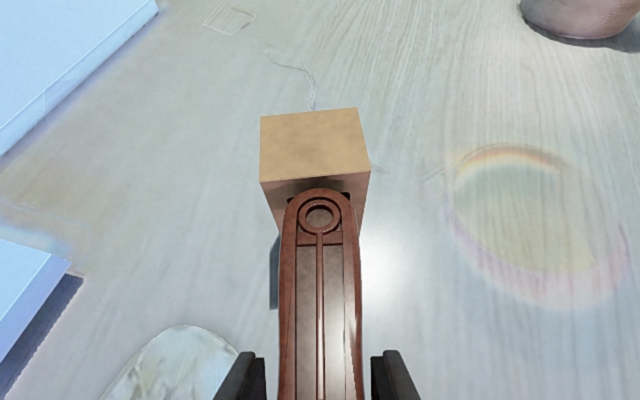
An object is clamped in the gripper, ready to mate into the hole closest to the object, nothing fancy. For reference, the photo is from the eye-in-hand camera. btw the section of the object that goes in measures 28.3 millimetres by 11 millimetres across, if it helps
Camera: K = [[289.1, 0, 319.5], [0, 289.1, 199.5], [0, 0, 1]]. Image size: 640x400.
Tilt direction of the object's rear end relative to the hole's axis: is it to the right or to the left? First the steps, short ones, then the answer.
Leading end at [319, 194]
50 mm back along its center line: [320, 317]
If it were straight, that would be at [332, 321]
The difference has a component of 11.8 px to the left
At about 3.11 px/mm, that's 11.8 / 3.11 = 3.8 mm
Its rear end leans asin(3.8 / 50) = 4° that way, so its leading end points to the right
=> Left

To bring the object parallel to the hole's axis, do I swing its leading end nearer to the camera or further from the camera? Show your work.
Leading end at [319, 194]
50 mm back along its center line: [320, 317]
If it were straight, that would be at [332, 321]
The difference has a component of 3.4 px nearer to the camera
At about 0.51 px/mm, that's 3.4 / 0.51 = 6.7 mm
Its rear end leans asin(6.7 / 50) = 8° that way, so its leading end points further from the camera
=> Nearer

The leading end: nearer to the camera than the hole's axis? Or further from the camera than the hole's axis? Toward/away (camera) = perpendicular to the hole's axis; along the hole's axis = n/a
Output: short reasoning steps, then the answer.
Leading end at [319, 194], hole at [319, 201]
Gap along the axis ≈ 4.6 mm
Pushed straight in, it lands at [318, 185]
Its miss has a component of 16.2 px nearer to the camera
Scale that way ≈ 1.2 px/mm
Offset = 16.2 / 1.2 = 13.5 mm
=> Nearer
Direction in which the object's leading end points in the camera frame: [-0.01, -0.78, 0.62]
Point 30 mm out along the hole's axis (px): [325, 263]
